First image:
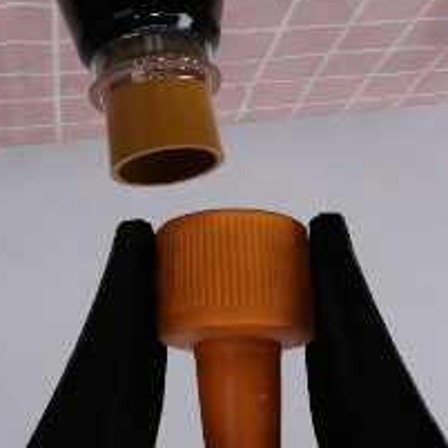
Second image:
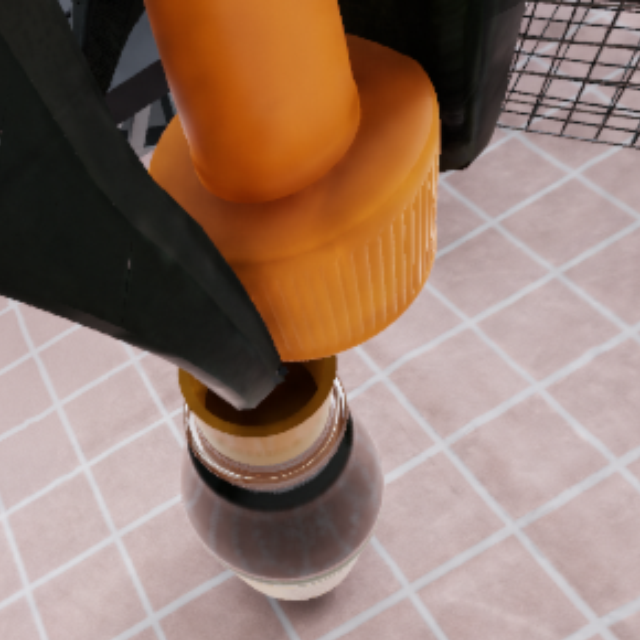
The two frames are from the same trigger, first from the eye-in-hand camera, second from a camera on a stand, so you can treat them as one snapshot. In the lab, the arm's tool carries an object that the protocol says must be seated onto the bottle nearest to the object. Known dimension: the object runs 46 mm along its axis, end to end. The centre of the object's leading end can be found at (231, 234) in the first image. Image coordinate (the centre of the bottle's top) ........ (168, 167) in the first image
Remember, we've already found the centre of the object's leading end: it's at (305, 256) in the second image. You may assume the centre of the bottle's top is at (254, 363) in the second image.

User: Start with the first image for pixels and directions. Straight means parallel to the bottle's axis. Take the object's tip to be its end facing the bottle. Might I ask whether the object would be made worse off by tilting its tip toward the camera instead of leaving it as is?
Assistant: No
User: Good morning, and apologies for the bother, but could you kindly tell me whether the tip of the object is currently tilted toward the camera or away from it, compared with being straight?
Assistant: Away
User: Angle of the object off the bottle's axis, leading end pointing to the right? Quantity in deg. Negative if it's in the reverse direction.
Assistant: 8.4
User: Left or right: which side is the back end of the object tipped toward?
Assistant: Left
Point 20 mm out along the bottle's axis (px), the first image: (181, 263)
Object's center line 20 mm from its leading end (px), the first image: (235, 343)
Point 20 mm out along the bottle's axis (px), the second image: (238, 288)
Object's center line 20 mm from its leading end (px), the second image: (269, 137)
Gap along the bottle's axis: 16 mm
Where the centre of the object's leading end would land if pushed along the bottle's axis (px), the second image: (306, 321)
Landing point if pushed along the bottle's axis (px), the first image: (217, 159)
